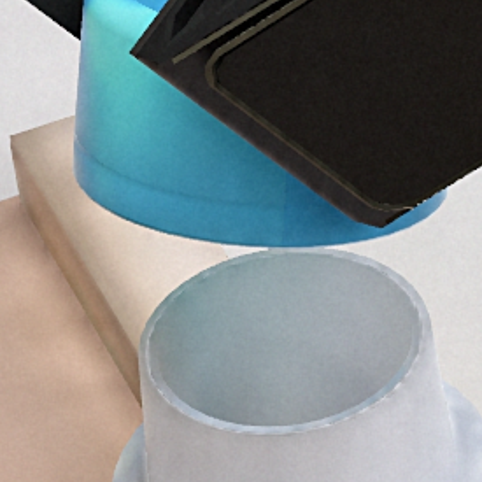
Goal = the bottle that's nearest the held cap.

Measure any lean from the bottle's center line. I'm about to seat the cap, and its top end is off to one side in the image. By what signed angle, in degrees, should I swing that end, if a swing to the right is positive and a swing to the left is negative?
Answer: -11°

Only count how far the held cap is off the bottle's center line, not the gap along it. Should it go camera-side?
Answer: Yes.

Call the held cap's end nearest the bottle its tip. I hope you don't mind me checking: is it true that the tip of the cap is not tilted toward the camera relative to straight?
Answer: No

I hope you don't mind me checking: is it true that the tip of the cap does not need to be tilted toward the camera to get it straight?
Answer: Yes

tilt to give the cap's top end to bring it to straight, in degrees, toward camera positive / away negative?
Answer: +17°
